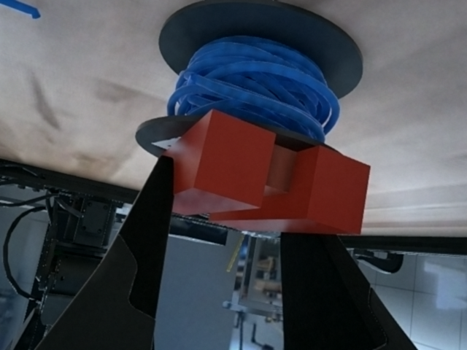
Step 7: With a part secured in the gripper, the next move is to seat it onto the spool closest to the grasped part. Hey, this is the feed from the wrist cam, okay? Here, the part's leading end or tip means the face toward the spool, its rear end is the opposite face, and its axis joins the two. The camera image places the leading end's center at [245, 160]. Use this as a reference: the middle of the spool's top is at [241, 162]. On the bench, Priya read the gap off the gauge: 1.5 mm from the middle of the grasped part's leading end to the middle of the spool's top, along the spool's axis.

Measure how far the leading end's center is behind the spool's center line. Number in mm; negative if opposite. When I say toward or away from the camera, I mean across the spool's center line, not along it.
-9.1
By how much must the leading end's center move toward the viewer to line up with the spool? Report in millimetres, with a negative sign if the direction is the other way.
-9.1
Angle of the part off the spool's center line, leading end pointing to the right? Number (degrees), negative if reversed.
+2
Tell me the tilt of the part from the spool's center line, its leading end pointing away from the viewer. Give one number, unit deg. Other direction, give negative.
0
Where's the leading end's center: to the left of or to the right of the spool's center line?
Right
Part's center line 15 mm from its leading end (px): [235, 207]
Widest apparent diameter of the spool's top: 218 px
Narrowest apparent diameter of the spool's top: 55 px
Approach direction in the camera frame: [0.18, -0.96, 0.21]
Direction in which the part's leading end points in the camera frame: [0.21, -0.95, 0.21]
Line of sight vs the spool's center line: 76°
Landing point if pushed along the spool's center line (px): [246, 156]
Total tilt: 2°
